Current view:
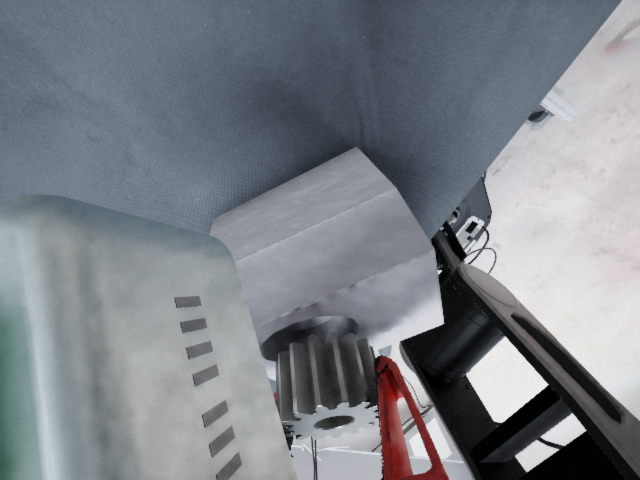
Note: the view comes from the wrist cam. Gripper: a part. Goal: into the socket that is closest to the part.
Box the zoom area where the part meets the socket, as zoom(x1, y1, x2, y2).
zoom(180, 270, 390, 480)
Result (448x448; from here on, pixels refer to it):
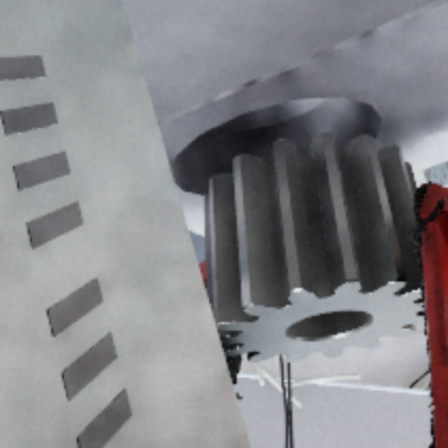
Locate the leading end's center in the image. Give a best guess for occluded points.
[308, 186]
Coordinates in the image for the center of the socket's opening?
[278, 152]
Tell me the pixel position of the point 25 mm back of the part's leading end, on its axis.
[329, 323]
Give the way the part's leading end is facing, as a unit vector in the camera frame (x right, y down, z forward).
[-0.13, -0.69, 0.71]
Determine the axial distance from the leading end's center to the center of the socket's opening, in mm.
6 mm
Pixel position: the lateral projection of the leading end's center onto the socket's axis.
[285, 181]
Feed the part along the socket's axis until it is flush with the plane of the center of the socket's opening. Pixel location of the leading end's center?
[301, 158]
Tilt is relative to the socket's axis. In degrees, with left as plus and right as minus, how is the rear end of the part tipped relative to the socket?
+6°
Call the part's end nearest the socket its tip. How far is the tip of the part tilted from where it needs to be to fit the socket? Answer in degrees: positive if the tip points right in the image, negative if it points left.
+6°
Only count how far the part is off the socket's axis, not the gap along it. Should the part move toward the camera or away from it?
toward
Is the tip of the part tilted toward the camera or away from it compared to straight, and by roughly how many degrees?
Away from the camera, 7°
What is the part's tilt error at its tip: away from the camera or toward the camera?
The tip is off by 7° away from the camera.
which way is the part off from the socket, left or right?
right
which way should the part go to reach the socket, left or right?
left
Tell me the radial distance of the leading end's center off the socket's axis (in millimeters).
8 mm
